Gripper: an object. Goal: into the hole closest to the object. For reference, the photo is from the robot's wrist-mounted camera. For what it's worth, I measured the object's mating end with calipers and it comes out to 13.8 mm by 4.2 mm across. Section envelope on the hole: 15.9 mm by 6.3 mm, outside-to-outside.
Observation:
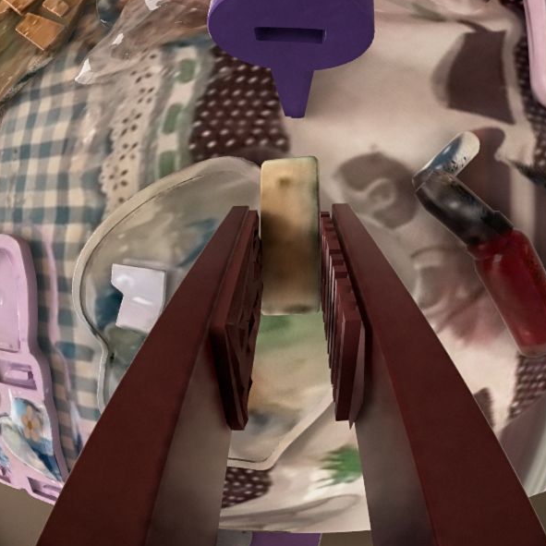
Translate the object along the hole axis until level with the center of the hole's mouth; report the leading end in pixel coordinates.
(298, 54)
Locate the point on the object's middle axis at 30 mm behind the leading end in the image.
(293, 283)
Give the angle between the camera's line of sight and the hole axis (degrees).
57 deg
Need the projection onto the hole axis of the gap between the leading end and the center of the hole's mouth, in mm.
27.2 mm
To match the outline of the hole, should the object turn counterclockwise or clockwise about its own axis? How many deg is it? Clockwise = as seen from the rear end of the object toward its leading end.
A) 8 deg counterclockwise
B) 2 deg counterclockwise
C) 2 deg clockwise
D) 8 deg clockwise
D
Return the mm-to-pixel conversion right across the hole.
4.4
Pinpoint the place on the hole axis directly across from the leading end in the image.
(280, 146)
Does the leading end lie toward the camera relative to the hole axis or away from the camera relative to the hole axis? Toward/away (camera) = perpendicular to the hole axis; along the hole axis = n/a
away
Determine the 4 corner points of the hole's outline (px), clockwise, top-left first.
(253, 27), (326, 29), (324, 44), (256, 41)
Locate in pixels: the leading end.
(290, 156)
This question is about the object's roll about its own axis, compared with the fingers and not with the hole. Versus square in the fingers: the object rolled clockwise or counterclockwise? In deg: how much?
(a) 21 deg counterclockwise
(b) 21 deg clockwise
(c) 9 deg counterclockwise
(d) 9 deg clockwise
c
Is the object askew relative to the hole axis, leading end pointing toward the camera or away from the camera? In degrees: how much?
toward, 8 deg
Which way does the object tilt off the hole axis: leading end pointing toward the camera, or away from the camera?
toward
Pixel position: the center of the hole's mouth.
(290, 35)
